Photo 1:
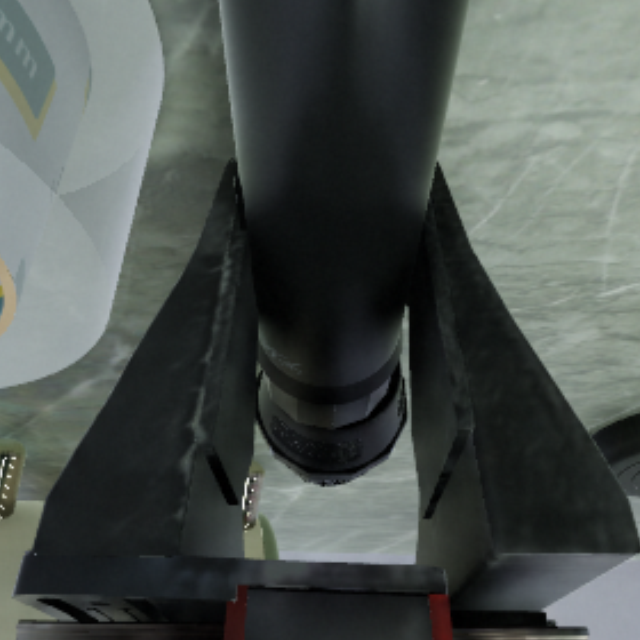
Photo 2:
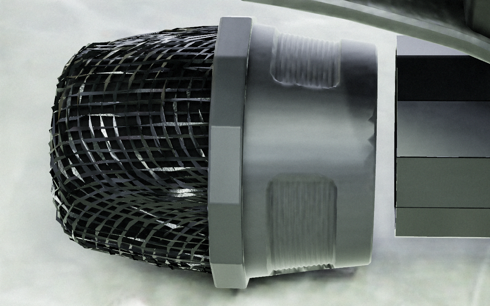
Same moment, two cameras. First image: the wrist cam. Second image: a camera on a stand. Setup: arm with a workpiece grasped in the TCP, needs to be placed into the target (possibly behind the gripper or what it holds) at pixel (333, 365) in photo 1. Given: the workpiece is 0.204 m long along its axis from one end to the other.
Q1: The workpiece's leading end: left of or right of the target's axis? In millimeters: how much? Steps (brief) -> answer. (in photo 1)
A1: Leading end at (326, 365), target at (333, 365)
Gap along the axis ≈ 4.2 mm
Pushed straight in, it lands at (326, 371)
Its miss has a component of 6.8 px left
Scale that way ≈ 3.33 px/mm
Offset = 6.8 / 3.33 = 2.0 mm
Answer: left, 2.0 mm

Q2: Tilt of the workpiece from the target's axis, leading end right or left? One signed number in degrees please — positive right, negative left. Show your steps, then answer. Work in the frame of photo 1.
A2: Leading end at (326, 365)
50 mm back along its center line: (330, 273)
If it were straight, that would be at (332, 268)
The difference has a component of 1.7 px left
At about 4.26 px/mm, that's 1.7 / 4.26 = 0.4 mm
Its tail end leans asin(0.4 / 50) = 0° that way
Answer: 0

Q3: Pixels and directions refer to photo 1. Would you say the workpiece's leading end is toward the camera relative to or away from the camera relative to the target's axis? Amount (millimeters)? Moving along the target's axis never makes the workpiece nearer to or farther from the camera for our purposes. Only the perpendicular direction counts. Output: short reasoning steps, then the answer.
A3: Photo 1: leading end at (326, 365), target at (333, 365)
Photo 2: leading end at (393, 137), target at (371, 153)
Let g be the gap along the axis, d the offset away from photo 1's camera, and s the offset to the right in photo 1
s ≈ -2.0 mm
In photo 1 it looks -0.3 mm out along the axis: 0.45 g + 0.89 d + 0.01 s = -0.3
In photo 2 it looks 4.1 mm out along the axis: 1.0 g - 0.01 d + 0.02 s = 4.1
Solving: g = 4.1 mm, d = -2.4 mm
Answer: toward, 2.4 mm

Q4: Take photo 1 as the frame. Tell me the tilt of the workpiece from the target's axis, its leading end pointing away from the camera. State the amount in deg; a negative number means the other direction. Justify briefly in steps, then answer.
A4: Leading end at (326, 365)
50 mm back along its center line: (330, 273)
If it were straight, that would be at (332, 268)
The difference has a component of 5.8 px toward the camera
At about 3.52 px/mm, that's 5.8 / 3.52 = 1.6 mm
Its tail end leans asin(1.6 / 50) = 2° that way, so its leading end points away from the camera
Answer: 2
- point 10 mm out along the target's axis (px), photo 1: (335, 349)
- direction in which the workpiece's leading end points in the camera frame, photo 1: [-0.01, 0.62, 0.78]
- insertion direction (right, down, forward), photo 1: [-0.02, 0.65, 0.76]
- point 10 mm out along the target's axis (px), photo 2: (425, 155)
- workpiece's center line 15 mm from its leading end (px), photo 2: (475, 137)
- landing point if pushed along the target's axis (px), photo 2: (371, 137)

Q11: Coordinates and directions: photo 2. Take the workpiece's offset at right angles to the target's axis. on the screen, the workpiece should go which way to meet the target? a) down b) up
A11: a

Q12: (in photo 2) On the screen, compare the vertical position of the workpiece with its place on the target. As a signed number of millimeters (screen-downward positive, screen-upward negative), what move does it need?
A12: +3.1 mm
